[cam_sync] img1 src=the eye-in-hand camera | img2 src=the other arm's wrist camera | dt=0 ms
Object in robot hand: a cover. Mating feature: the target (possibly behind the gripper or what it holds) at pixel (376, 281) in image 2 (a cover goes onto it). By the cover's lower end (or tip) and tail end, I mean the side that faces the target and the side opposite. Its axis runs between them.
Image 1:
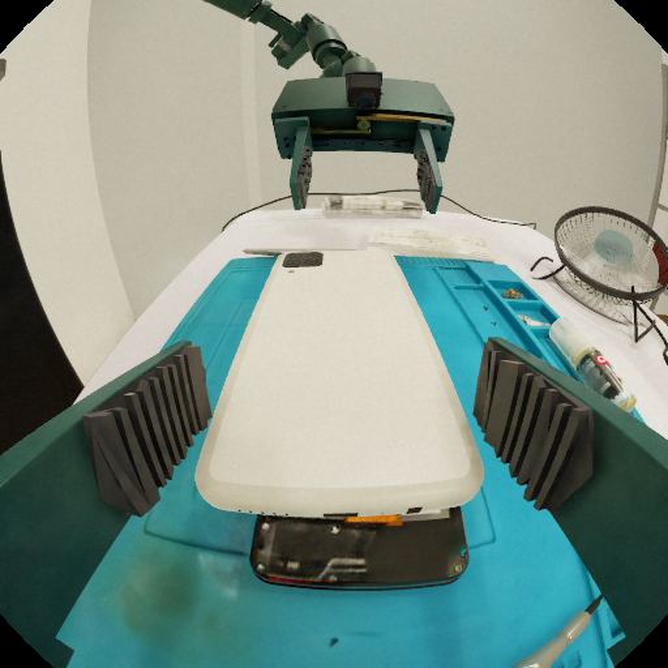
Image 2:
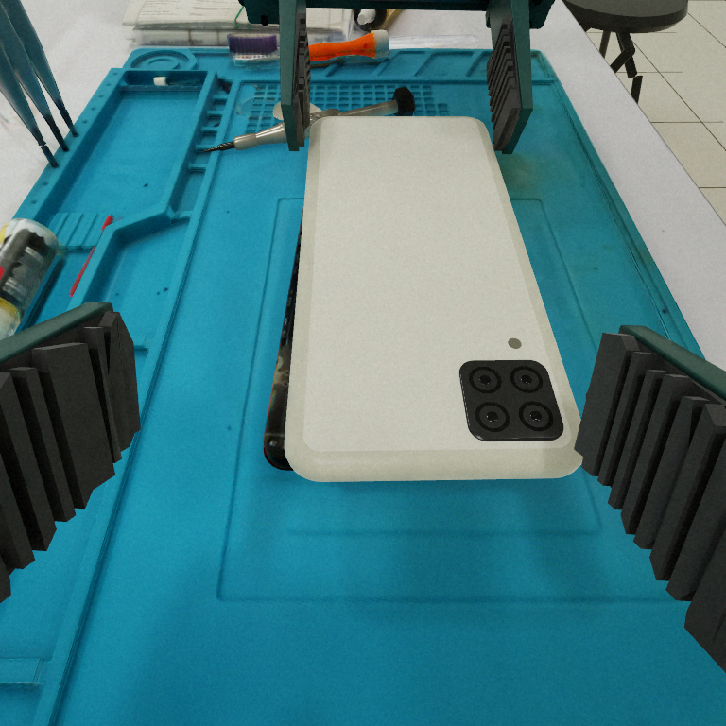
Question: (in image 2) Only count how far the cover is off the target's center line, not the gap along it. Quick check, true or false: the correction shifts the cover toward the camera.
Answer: False
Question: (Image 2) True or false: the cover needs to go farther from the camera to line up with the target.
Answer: True
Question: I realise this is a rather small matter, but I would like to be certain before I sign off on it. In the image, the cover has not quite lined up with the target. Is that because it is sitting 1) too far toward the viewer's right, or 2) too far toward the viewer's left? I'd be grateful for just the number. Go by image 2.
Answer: 1
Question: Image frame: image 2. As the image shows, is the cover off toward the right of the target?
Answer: Yes
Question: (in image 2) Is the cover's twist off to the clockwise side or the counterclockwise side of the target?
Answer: counterclockwise
